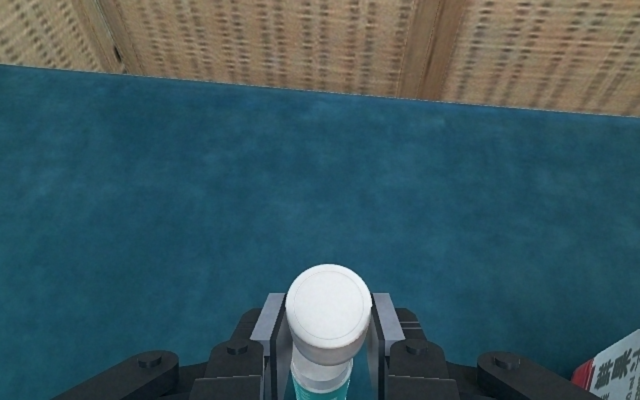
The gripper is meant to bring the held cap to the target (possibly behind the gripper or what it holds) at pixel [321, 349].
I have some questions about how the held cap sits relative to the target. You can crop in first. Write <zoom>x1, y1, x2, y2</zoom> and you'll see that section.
<zoom>250, 230, 420, 400</zoom>
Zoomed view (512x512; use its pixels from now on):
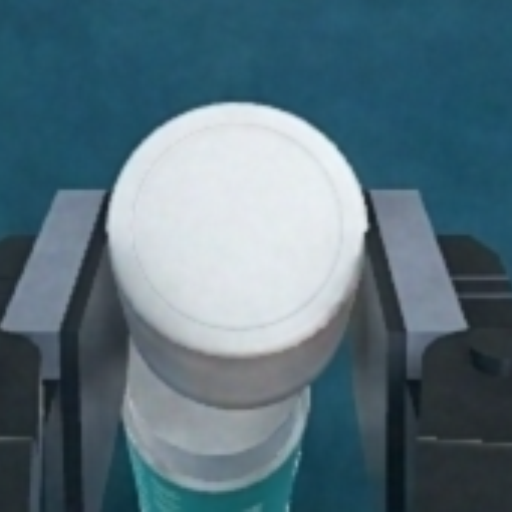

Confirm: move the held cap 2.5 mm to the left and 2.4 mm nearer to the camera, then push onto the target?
Not yet. Tilt the held cap's rear end 4° further from the camera, pivoting on its leading end. Then make that move, and slide it straight on.

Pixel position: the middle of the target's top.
(214, 360)

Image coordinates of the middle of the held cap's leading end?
(236, 293)

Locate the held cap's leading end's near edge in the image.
(236, 411)

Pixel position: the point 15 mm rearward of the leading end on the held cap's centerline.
(237, 255)

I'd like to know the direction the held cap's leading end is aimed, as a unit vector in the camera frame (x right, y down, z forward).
[0.02, 0.49, 0.87]

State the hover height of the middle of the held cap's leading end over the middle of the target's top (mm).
17.9

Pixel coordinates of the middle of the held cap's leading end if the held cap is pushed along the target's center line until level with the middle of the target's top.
(235, 341)
